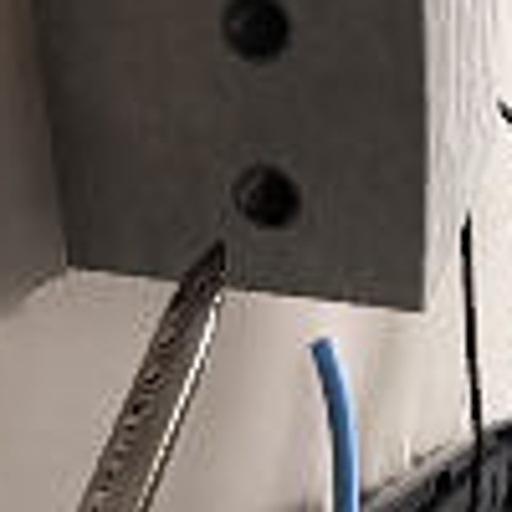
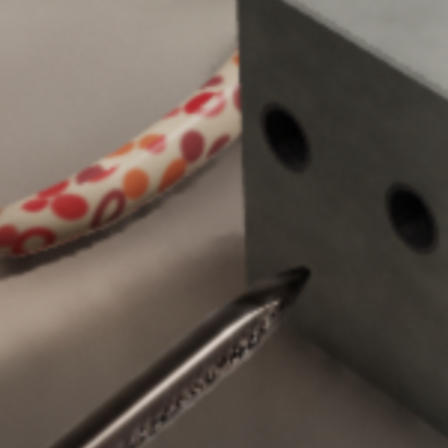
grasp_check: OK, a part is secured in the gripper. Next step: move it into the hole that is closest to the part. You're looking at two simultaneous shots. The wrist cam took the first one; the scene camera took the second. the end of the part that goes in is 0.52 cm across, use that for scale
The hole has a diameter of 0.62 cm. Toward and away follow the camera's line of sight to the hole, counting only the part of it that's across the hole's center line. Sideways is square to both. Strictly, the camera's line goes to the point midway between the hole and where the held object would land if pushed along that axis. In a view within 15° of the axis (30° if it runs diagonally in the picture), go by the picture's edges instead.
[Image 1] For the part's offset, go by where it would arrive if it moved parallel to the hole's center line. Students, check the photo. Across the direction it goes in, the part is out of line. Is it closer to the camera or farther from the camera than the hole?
Closer
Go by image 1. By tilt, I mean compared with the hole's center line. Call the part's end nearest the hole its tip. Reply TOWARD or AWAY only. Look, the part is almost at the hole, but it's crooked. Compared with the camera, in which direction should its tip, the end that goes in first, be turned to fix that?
AWAY
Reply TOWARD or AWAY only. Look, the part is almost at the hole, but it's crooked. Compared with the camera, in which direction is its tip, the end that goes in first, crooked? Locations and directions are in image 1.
TOWARD
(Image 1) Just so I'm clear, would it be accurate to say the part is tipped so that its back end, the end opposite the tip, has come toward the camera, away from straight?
No
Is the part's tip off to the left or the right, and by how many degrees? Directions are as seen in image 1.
The left, 11°
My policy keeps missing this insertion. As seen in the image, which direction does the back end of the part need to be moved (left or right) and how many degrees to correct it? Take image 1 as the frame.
Left, 11 degrees
